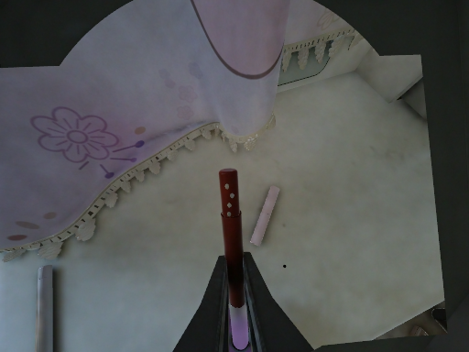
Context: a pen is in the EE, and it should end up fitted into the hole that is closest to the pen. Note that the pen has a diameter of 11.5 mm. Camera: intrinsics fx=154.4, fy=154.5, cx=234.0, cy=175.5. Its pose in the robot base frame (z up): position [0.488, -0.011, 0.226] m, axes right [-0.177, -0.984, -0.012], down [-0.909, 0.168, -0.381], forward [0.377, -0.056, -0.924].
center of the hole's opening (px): (240, 338)

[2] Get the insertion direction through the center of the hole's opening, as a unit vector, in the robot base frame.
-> [-0.83, 0.08, -0.55]

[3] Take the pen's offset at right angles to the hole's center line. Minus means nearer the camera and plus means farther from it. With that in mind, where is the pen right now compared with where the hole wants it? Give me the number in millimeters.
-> -3.1 mm

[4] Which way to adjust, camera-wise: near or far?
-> Far.

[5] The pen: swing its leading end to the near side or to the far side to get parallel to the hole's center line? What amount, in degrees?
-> 5.9° to the near side
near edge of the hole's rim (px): (241, 350)
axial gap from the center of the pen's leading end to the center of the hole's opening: 3.4 mm
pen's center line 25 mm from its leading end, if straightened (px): (238, 311)
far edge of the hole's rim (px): (239, 326)
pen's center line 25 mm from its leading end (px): (238, 315)
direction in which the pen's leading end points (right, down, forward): [0.06, 0.96, 0.28]
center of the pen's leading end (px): (240, 339)

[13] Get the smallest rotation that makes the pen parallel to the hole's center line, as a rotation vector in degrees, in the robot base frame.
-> [0, 6, 1]

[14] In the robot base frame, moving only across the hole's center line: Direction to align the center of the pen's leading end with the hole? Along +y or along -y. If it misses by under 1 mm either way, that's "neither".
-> neither
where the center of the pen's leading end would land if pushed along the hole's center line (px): (240, 343)
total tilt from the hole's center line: 5.9°
